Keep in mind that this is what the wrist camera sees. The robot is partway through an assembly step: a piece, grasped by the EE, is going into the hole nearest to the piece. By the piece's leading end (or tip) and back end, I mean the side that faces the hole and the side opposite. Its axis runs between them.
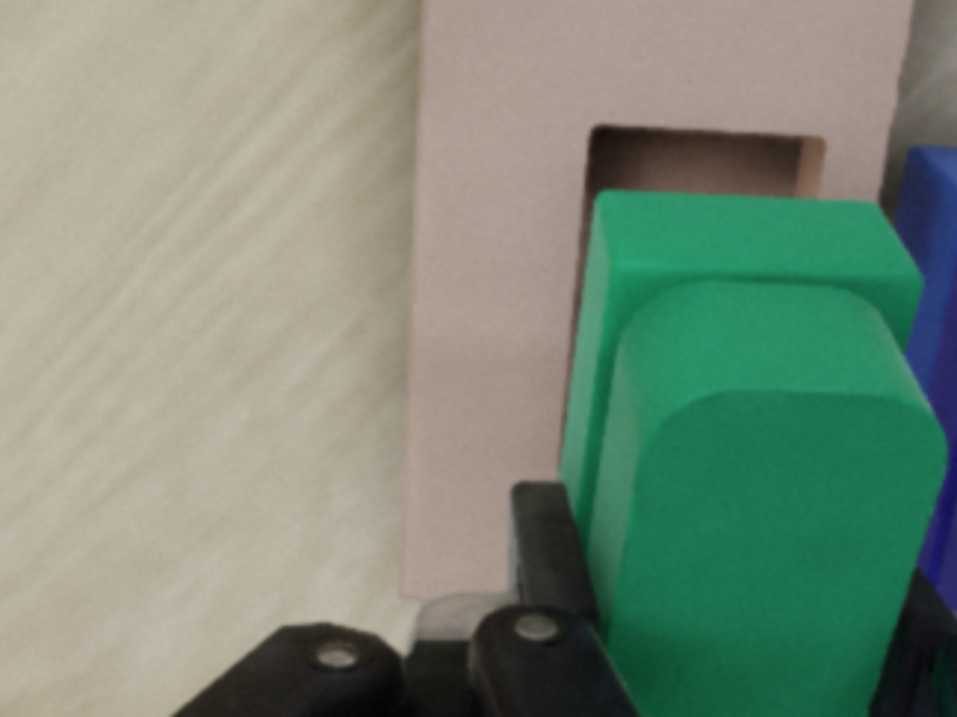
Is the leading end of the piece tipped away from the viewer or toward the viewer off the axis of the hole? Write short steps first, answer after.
Leading end at (693, 431)
30 mm back along its center line: (733, 586)
If it were straight, that would be at (715, 544)
The difference has a component of 47.5 px away from the viewer
At about 8.39 px/mm, that's 47.5 / 8.39 = 5.7 mm
Its back end leans asin(5.7 / 30) = 11° that way, so its leading end points toward the viewer
So: toward
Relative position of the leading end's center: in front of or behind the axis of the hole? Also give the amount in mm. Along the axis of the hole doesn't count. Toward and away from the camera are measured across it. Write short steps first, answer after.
Leading end at (693, 431), hole at (680, 345)
Gap along the axis ≈ 40.1 mm
Pushed straight in, it lands at (672, 326)
Its miss has a component of 19.9 px toward the viewer
Scale that way ≈ 6.28 px/mm
Offset = 19.9 / 6.28 = 3.2 mm
So: 3.2 mm in front
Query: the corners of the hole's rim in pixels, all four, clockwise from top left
(589, 124), (828, 136), (761, 543), (552, 525)
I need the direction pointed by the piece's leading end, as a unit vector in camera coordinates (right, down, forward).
[0.05, -0.57, 0.82]
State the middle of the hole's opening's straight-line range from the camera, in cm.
21.4 cm
